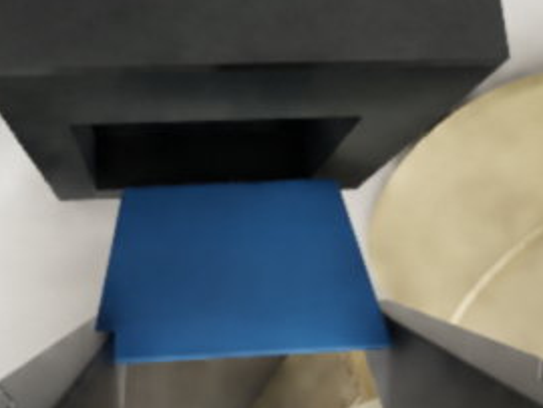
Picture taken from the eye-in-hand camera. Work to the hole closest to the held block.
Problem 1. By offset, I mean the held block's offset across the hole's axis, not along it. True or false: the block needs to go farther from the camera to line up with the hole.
False

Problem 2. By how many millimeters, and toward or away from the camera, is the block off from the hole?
15 mm away from the camera.

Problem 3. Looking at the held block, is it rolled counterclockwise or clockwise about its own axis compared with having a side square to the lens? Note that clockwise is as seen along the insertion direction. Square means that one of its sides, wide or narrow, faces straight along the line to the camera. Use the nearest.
Clockwise

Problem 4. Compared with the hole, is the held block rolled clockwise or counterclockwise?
Counterclockwise
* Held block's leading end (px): [224, 203]
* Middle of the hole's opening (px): [209, 158]
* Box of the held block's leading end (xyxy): [120, 176, 339, 223]
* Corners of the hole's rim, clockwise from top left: [69, 124], [363, 116], [307, 182], [96, 190]
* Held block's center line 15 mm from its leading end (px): [228, 280]
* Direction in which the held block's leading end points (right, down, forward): [-0.05, -0.99, 0.14]
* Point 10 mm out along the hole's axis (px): [213, 216]

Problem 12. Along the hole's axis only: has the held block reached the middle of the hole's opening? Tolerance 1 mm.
No
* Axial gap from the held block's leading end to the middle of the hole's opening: 4 mm
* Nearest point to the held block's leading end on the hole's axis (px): [211, 183]
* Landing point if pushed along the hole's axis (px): [222, 181]
